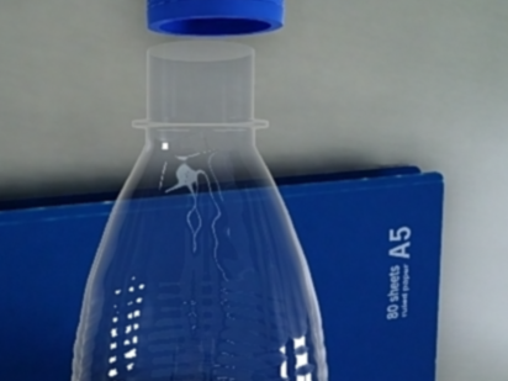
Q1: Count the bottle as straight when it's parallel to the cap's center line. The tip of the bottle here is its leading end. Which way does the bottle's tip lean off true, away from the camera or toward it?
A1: Away
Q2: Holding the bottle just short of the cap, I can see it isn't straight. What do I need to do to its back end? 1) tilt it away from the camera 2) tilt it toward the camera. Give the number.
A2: 1
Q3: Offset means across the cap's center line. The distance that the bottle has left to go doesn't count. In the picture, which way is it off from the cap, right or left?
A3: left
